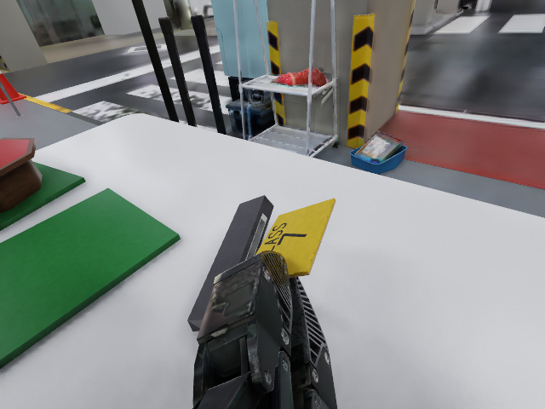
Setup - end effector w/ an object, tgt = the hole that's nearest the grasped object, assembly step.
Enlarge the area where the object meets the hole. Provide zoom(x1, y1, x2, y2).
zoom(180, 160, 390, 370)
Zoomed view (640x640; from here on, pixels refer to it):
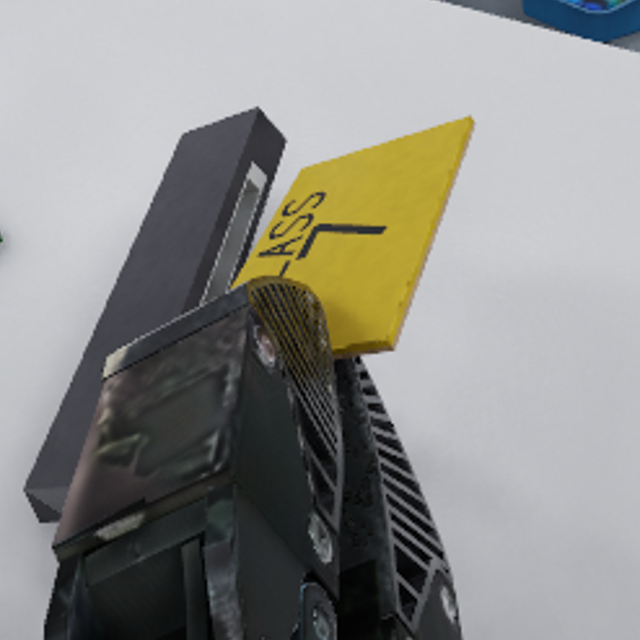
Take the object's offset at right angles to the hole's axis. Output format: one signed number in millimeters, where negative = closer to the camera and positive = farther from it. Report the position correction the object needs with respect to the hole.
3.8
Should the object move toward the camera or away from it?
away
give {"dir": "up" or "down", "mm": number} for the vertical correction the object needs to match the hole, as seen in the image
{"dir": "down", "mm": 6.5}
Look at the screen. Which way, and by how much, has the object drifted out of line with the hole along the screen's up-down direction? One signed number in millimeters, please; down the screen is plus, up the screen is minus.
-6.5 mm
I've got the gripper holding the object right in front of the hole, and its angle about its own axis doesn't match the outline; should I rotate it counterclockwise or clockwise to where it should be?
Rotate it 13° counterclockwise.
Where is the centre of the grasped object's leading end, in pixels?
[251, 262]
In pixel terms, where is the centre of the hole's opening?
[213, 298]
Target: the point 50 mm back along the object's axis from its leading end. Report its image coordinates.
[438, 215]
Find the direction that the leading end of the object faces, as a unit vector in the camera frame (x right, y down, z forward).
[-0.78, 0.27, 0.57]
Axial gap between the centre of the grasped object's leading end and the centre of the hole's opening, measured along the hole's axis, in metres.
0.0171 m
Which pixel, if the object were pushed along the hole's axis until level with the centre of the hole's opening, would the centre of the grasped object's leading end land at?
[198, 274]
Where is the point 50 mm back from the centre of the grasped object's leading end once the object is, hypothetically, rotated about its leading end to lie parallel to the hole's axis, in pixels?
[439, 219]
